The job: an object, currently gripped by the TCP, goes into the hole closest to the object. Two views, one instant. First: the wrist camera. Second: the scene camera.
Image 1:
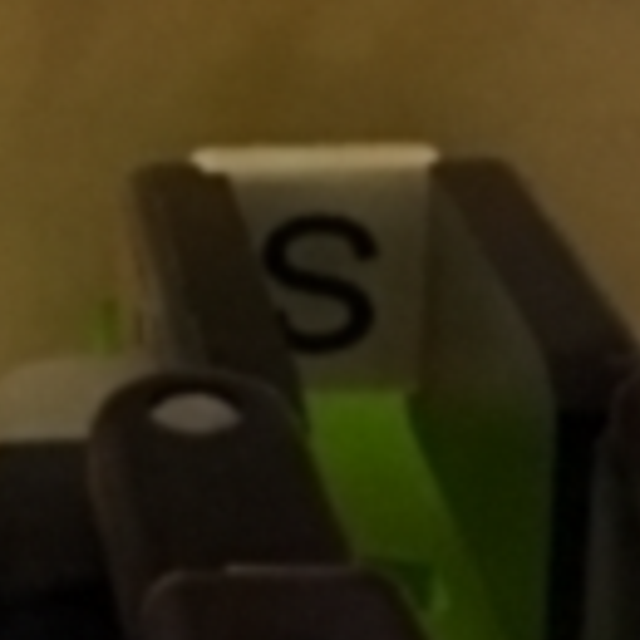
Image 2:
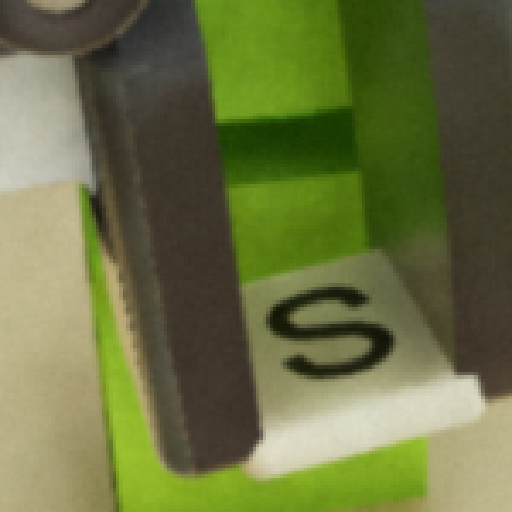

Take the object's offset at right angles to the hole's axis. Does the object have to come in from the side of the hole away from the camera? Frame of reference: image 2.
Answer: Yes
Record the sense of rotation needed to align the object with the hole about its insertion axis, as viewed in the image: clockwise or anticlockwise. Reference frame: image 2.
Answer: clockwise
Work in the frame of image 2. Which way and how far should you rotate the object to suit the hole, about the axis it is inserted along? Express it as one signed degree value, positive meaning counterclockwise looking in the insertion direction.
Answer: -6°
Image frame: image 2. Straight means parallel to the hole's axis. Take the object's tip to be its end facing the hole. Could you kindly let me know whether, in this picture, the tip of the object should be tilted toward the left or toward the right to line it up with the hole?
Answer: The tip should be tilted toward the right.
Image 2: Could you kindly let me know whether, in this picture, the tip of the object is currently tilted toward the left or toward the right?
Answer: The tip is tilted toward the left.
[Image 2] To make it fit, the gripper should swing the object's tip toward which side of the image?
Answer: Right
